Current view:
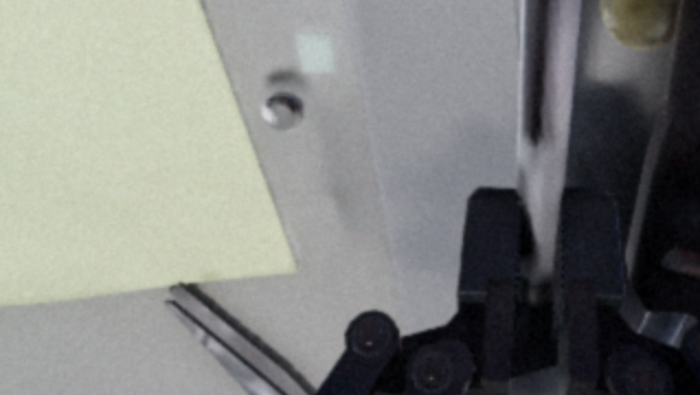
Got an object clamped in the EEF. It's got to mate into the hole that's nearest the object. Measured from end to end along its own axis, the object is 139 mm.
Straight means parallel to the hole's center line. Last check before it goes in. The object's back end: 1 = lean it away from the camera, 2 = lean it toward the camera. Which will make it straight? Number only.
2
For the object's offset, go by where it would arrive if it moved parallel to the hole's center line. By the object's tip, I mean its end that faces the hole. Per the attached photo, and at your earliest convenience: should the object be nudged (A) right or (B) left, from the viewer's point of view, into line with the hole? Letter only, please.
A
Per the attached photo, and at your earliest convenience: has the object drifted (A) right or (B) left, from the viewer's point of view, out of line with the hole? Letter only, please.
B
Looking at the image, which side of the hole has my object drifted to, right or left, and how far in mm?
Left, 2 mm
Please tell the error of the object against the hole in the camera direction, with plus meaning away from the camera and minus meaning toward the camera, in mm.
+3 mm
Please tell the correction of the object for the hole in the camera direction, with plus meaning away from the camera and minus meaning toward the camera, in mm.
-3 mm
